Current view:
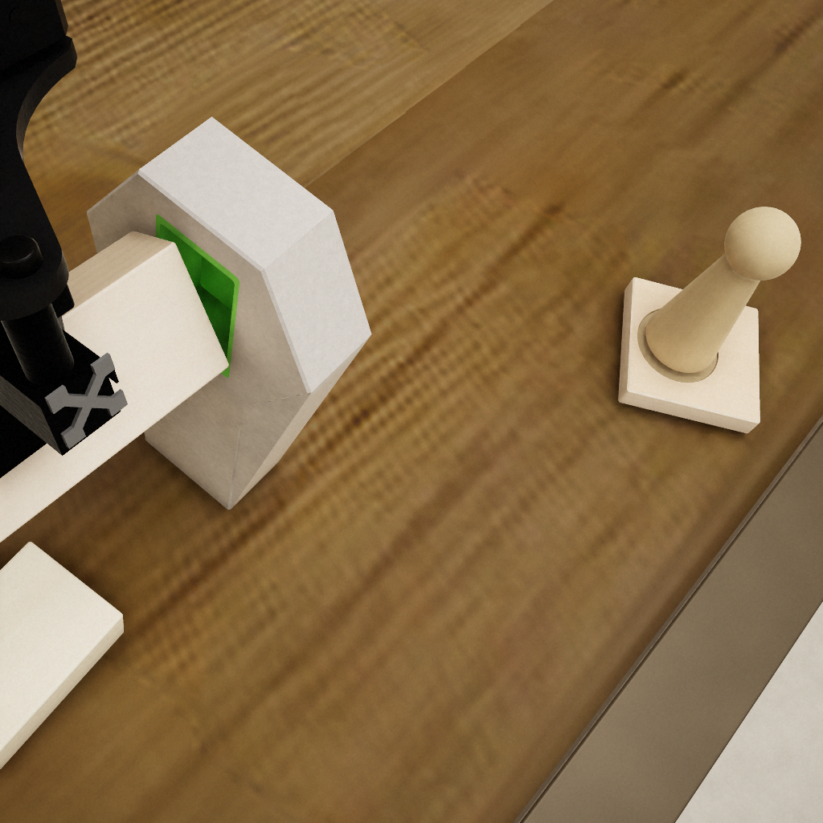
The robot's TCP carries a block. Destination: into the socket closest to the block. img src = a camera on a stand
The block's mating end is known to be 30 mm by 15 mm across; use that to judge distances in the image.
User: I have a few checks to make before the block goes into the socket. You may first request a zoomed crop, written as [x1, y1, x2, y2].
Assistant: [0, 120, 320, 440]
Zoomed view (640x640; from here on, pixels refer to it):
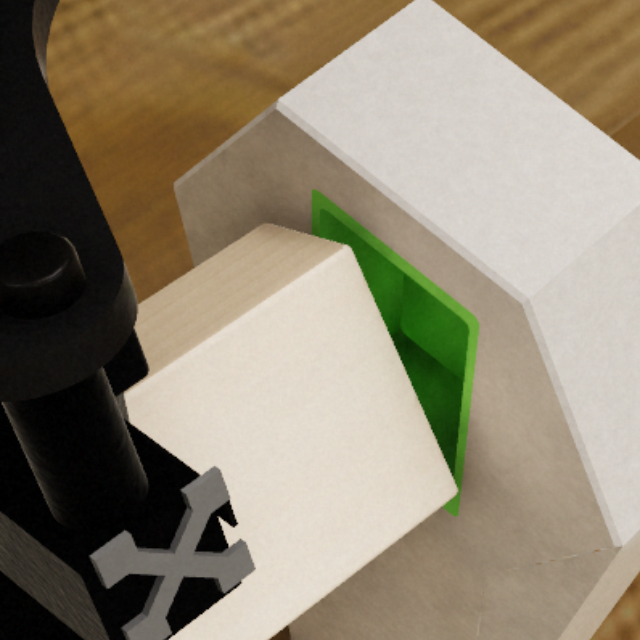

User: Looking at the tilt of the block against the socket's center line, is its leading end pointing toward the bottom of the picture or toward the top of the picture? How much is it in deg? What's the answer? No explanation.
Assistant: Down, 4°

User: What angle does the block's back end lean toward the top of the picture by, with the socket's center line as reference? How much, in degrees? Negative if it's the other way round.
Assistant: +4

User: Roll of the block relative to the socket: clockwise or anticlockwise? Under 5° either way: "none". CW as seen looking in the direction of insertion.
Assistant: Anticlockwise

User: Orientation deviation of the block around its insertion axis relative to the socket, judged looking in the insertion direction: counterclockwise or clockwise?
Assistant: counterclockwise

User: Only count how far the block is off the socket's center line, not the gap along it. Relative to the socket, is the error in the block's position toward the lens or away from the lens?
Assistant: Toward the lens

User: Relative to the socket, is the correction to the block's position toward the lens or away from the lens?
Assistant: Away from the lens

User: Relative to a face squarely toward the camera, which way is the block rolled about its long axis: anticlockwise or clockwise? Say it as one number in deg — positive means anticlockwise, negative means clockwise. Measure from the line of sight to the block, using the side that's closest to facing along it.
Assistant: -29

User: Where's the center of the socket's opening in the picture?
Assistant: (389, 363)

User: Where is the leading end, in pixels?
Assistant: (366, 358)

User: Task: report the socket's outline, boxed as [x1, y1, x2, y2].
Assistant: [320, 205, 469, 504]

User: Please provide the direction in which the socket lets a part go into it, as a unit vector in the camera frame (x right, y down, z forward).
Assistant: [0.60, -0.63, 0.48]

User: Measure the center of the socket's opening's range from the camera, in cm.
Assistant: 22.6 cm

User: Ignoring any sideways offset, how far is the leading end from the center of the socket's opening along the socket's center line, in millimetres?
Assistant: 2.6 mm

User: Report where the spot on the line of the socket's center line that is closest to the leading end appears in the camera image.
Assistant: (371, 378)

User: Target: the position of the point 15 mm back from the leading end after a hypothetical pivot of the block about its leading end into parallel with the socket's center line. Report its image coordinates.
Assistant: (257, 448)
